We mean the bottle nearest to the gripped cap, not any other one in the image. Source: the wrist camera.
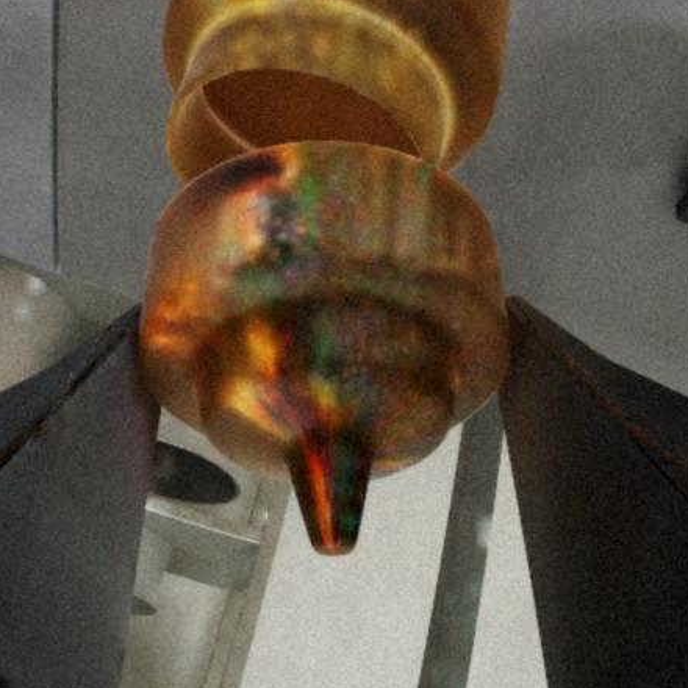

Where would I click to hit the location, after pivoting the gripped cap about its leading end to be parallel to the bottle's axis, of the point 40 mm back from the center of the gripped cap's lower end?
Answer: (262, 488)
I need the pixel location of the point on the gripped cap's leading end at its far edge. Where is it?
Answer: (294, 363)
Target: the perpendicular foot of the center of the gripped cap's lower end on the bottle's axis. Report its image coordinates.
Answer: (265, 265)
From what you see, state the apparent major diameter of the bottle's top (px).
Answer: 277 px
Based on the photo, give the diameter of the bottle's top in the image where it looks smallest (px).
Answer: 181 px
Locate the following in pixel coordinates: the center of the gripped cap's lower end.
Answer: (322, 267)
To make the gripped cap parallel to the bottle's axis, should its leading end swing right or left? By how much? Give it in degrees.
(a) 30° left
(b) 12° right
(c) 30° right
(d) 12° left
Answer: b
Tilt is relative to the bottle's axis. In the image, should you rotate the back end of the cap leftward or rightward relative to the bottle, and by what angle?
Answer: Leftward, 12°
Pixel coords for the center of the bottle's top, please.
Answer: (295, 170)
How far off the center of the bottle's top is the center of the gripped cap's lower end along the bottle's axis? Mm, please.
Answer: 22.1 mm
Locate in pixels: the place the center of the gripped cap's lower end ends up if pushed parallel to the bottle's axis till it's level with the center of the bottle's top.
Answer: (348, 170)
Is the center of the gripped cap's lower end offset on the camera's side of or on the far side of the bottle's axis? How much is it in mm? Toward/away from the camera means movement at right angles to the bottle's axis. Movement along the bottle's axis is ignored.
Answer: Camera's side, 4.2 mm
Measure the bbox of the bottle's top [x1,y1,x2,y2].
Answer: [163, 63, 433, 257]
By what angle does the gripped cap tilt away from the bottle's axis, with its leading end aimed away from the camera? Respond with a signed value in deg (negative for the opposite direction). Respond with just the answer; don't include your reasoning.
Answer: 6
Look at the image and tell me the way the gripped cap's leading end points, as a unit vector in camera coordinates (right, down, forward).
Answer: [-0.02, -0.69, 0.72]
